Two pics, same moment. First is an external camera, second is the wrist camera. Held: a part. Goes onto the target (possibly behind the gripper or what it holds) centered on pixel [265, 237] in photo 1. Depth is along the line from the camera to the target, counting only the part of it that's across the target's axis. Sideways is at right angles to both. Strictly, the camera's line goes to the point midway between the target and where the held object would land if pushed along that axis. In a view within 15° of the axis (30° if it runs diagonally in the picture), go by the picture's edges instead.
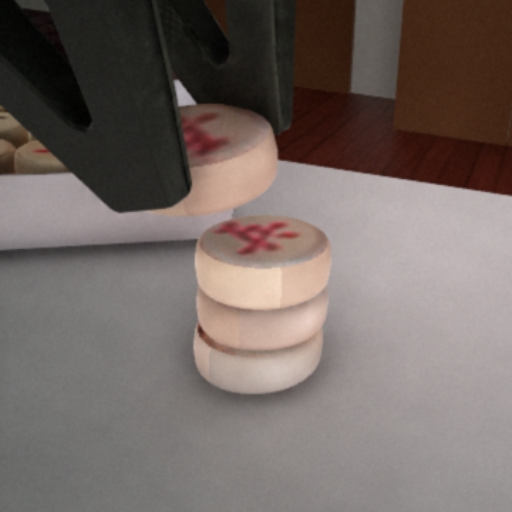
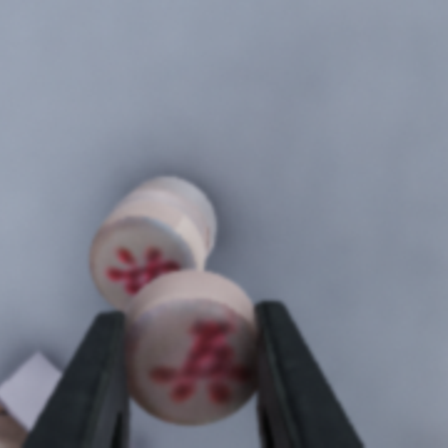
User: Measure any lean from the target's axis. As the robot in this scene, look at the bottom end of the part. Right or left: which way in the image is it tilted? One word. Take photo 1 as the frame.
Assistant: right

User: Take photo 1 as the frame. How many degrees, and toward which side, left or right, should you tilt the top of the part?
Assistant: 8 degrees, right

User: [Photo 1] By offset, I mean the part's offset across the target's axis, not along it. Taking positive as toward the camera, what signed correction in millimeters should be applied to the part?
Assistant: -9.1 mm

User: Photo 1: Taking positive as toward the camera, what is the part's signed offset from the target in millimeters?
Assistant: +9.1 mm

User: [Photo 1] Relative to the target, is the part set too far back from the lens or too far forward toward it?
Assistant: Too far forward toward the lens, 9.1 mm.

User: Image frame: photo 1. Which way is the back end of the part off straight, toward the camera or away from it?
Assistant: Toward the camera, by 8°.

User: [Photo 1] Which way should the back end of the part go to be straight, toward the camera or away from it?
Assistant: Away from the camera, by 8°.

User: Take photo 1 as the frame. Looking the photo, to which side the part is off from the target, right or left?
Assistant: Left

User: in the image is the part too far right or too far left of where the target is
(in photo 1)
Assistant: too far left
